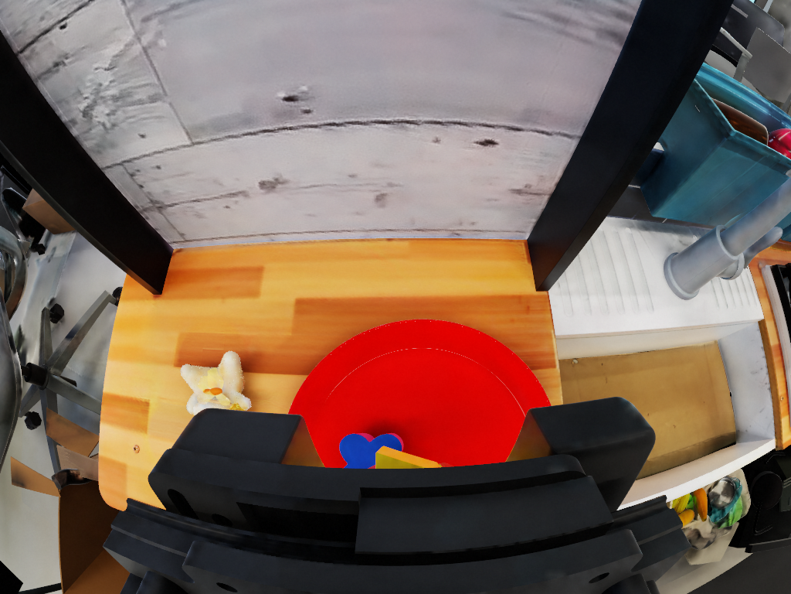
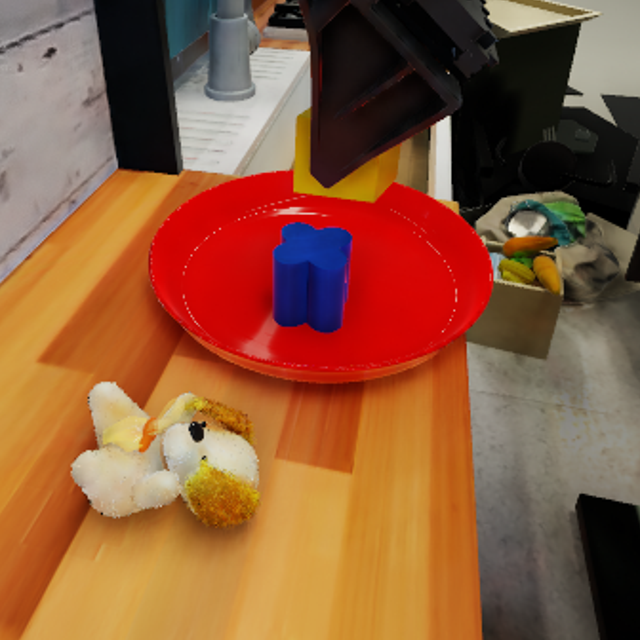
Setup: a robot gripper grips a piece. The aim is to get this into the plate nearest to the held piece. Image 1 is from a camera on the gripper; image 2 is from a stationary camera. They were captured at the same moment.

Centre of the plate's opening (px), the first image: (423,458)
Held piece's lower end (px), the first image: (410,491)
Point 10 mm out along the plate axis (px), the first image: (424,459)
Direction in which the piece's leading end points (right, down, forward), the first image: [0.03, 0.36, 0.93]
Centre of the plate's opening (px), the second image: (318,245)
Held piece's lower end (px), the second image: (346,185)
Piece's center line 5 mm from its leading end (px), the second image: (346,176)
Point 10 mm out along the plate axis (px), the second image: (319,230)
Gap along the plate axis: 44.3 mm
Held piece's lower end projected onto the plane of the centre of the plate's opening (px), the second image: (341,258)
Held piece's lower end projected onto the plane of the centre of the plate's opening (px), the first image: (408,479)

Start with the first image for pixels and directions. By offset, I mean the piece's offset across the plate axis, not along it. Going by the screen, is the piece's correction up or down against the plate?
The correction is up on the screen.

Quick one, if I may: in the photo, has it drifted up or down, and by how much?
Down, 13.6 mm

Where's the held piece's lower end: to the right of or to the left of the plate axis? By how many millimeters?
Left, 9.4 mm

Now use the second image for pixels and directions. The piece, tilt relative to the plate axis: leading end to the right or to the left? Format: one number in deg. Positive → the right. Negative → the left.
-1
